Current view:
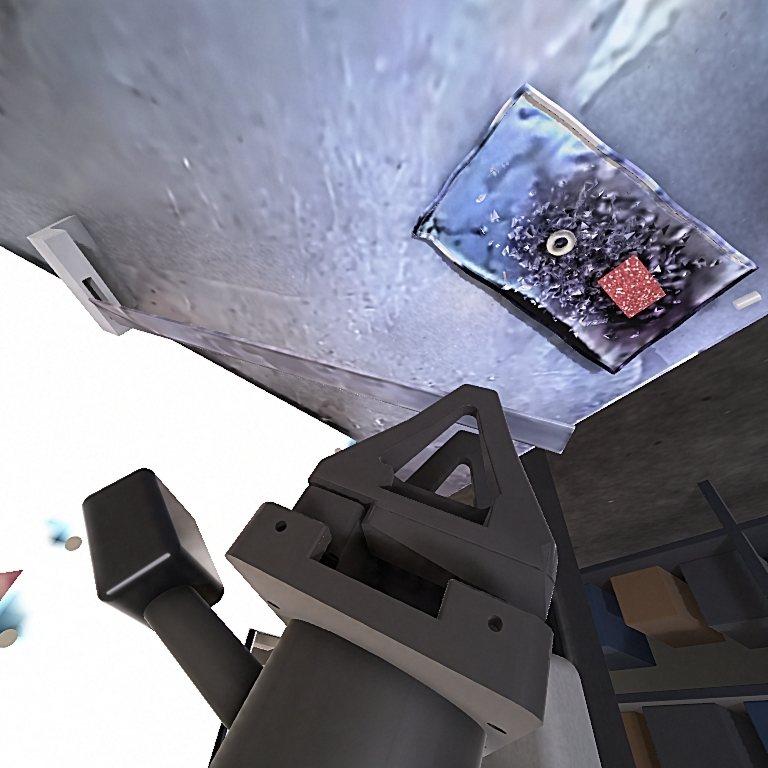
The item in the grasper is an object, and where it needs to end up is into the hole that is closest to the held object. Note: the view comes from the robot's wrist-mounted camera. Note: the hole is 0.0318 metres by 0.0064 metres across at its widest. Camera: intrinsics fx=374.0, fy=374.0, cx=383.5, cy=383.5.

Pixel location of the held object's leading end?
(105, 311)
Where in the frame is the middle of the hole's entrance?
(101, 299)
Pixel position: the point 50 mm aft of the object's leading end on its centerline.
(153, 325)
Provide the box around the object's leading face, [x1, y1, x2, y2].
[87, 297, 120, 324]
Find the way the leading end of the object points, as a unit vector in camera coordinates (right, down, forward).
[-0.90, -0.24, 0.37]
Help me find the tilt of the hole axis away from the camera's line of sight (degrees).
21°
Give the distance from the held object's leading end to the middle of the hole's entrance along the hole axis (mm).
10.2 mm
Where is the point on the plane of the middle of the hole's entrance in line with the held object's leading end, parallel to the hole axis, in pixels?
(98, 309)
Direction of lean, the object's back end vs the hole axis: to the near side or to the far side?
far side
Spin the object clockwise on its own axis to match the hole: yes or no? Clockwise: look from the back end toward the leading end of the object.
yes
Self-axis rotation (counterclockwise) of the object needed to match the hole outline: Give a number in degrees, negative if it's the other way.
-16
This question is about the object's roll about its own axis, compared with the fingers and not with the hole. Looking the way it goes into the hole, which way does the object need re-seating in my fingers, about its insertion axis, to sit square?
Clockwise
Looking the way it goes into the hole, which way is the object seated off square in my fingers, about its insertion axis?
Counterclockwise
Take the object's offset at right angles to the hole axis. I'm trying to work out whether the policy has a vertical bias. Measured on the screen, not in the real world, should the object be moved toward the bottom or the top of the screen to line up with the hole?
Top
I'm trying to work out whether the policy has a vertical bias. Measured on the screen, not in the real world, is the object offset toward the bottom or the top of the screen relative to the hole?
Bottom
